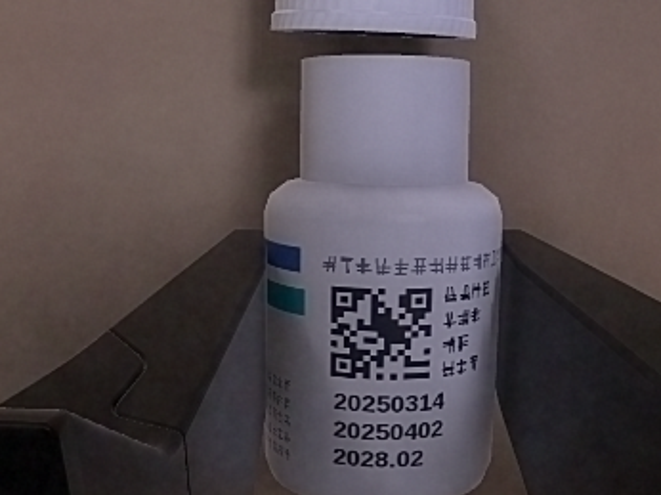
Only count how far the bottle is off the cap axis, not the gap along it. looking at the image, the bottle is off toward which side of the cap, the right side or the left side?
the right side
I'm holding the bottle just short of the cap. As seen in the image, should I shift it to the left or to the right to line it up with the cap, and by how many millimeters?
To the left, 1.6 mm
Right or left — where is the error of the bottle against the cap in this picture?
Right
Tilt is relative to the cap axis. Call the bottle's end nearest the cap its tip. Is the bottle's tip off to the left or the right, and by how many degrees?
The left, 2°
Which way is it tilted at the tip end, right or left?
left
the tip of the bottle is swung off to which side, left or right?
left
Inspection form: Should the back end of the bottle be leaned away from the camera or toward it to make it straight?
The back end should be leaned 4° away from the camera.
